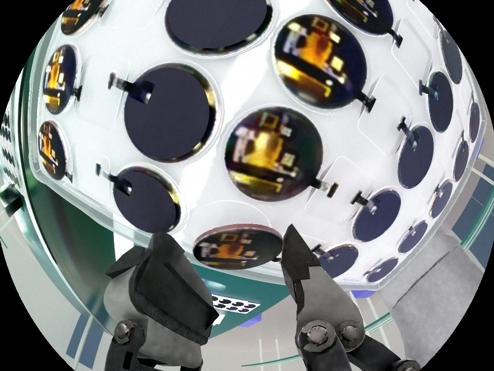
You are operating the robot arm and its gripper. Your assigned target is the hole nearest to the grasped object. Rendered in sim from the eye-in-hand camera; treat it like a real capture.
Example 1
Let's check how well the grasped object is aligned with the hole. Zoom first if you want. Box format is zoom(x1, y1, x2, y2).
zoom(140, 160, 340, 360)
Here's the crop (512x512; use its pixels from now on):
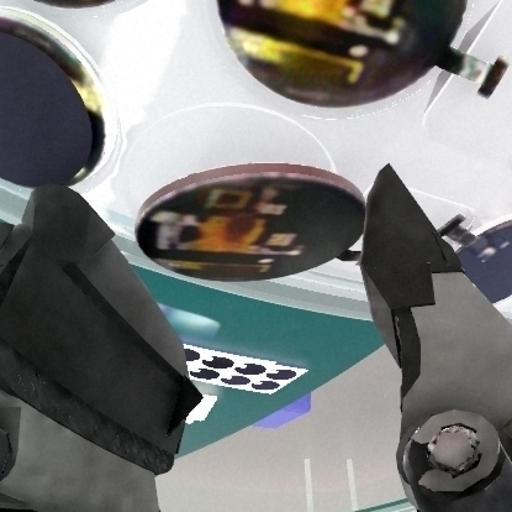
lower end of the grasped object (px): (251, 227)
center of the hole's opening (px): (229, 197)
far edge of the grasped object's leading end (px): (245, 270)
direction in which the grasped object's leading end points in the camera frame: [-0.12, -0.66, 0.74]
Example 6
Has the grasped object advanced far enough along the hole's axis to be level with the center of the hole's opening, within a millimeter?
no
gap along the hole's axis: 12 mm
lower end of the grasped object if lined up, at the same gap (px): (226, 238)
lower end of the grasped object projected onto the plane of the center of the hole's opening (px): (252, 186)
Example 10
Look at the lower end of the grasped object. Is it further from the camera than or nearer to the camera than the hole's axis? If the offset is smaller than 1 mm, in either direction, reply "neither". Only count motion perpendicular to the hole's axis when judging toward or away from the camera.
nearer
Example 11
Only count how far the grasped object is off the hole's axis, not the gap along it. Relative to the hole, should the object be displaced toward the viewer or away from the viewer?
Away from the viewer
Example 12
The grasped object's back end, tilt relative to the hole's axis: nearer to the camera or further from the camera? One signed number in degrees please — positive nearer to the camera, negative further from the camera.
-14
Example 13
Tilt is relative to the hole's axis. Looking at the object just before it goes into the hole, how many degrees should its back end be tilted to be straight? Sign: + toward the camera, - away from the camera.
+14°
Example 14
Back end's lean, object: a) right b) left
a
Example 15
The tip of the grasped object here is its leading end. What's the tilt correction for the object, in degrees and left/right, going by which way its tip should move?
6° right
